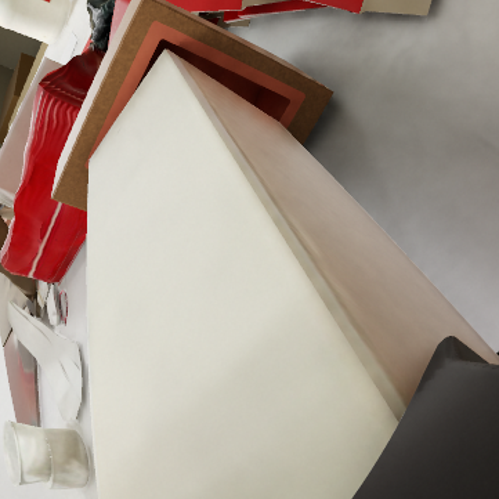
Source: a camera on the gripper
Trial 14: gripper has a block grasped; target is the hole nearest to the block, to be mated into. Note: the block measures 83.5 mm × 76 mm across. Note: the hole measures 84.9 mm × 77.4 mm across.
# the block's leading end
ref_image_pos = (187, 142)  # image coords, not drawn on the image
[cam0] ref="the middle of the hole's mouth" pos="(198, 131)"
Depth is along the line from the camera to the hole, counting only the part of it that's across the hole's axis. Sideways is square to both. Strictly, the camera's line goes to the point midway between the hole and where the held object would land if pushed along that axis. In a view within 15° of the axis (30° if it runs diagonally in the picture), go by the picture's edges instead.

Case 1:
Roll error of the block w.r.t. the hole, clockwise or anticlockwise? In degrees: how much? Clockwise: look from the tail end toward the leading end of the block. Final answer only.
clockwise, 8°

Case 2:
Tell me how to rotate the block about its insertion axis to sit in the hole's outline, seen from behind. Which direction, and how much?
Counterclockwise, 8 degrees

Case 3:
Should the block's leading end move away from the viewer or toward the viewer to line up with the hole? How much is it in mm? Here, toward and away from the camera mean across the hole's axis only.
toward, 3 mm

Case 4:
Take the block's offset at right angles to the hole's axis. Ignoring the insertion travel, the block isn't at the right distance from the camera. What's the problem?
It's too far from the camera.

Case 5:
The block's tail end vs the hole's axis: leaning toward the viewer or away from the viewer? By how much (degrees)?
0°

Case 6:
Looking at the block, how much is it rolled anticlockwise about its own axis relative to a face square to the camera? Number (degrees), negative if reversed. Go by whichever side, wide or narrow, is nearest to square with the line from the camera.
33

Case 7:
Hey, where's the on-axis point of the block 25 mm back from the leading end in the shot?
(197, 164)

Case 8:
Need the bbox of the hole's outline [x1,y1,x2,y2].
[100, 37, 291, 205]

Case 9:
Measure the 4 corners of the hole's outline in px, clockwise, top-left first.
(161, 37), (291, 100), (227, 205), (100, 162)

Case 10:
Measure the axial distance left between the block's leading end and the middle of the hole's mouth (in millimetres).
1 mm

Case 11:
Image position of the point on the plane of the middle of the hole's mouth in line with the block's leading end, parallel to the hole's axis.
(187, 141)
